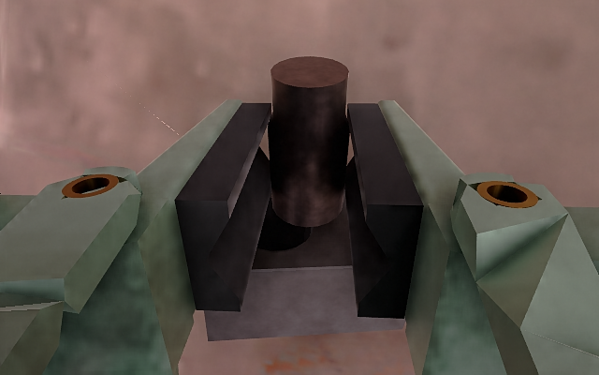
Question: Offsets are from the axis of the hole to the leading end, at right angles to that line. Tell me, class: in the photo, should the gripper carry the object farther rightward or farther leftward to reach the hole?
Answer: It should carry it farther leftward.

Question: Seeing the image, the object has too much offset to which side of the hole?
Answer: The right

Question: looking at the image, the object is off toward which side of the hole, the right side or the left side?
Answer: the right side

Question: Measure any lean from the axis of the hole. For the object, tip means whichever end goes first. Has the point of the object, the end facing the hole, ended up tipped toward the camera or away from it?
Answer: Away from it

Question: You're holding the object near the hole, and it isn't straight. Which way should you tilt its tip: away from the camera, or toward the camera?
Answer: toward

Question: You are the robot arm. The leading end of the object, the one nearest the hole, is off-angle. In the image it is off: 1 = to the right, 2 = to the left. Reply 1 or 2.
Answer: 1
